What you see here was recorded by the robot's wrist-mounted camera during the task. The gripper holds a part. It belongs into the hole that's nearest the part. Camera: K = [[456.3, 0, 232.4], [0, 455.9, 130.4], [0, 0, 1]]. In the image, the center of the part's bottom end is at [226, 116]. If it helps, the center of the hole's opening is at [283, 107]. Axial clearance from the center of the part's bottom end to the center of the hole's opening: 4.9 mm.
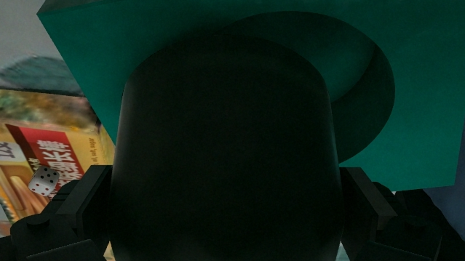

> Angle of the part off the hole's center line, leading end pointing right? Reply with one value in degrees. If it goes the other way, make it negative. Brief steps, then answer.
Leading end at [226, 116]
50 mm back along its center line: [226, 240]
If it were straight, that would be at [216, 231]
The difference has a component of 8.6 px right
At about 3.33 px/mm, that's 8.6 / 3.33 = 2.6 mm
Its tail end leans asin(2.6 / 50) = 3° that way, so its leading end points left
Answer: -3
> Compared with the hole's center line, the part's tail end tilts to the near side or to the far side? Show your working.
If it were straight, the part would be seen about 43° from end-on
It's seen about 49° from end-on
Its tail end leans 49 - 43 = 6° to the far side, so its leading end points to the near side
Answer: far side
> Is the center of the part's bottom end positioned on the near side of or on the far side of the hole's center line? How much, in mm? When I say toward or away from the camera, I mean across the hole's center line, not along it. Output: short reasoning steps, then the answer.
Leading end at [226, 116], hole at [283, 107]
Gap along the axis ≈ 4.9 mm
Pushed straight in, it lands at [226, 107]
Its miss has a component of 0.9 px to the far side
Scale that way ≈ 1.97 px/mm
Offset = 0.9 / 1.97 = 0.5 mm
Answer: far side, 0.5 mm
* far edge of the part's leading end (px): [229, 174]
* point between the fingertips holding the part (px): [226, 190]
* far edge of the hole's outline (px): [278, 176]
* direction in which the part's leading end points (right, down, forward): [-0.01, -0.77, 0.64]
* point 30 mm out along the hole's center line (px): [286, 167]
